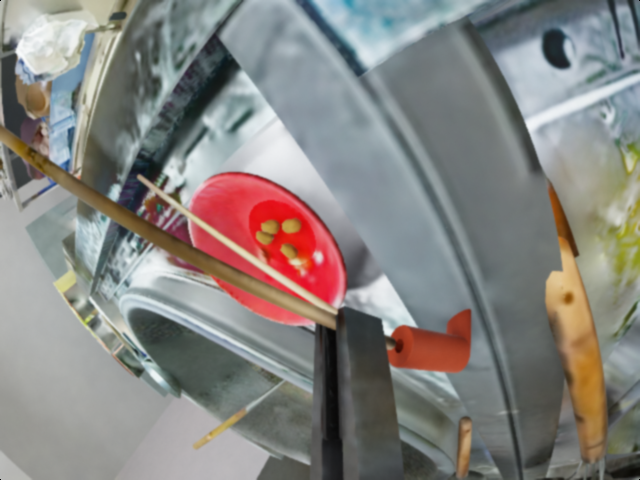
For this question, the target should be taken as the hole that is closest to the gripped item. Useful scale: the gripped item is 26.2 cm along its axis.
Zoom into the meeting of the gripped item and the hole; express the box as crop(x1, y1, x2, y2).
crop(340, 290, 440, 390)
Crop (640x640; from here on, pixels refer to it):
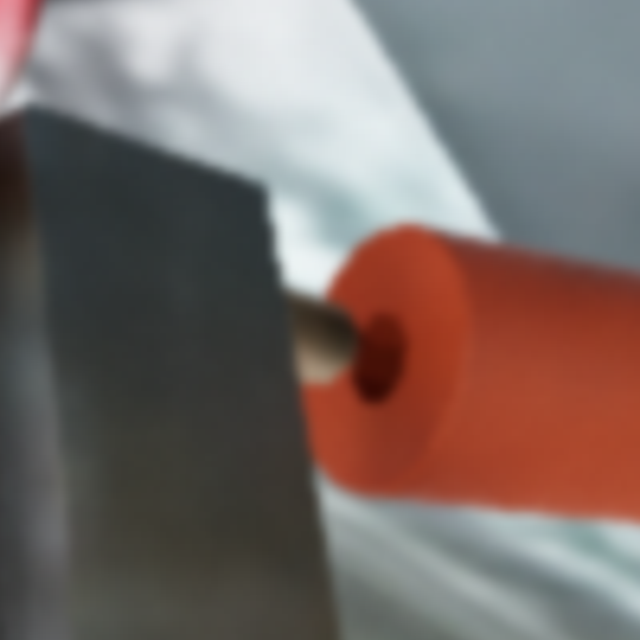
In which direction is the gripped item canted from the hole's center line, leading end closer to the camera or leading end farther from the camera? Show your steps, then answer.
If it were straight, the gripped item would be seen about 57° from end-on
It's seen about 43° from end-on
Its rear end leans 57 - 43 = 14° closer to the camera, so its leading end points farther from the camera
So: farther
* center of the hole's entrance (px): (378, 357)
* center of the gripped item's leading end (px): (334, 348)
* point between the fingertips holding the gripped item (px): (57, 209)
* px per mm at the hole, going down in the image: 12.6
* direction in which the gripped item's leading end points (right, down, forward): [0.79, 0.46, 0.40]
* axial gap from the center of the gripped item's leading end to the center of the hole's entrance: 2.4 mm
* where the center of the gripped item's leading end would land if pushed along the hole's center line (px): (359, 352)
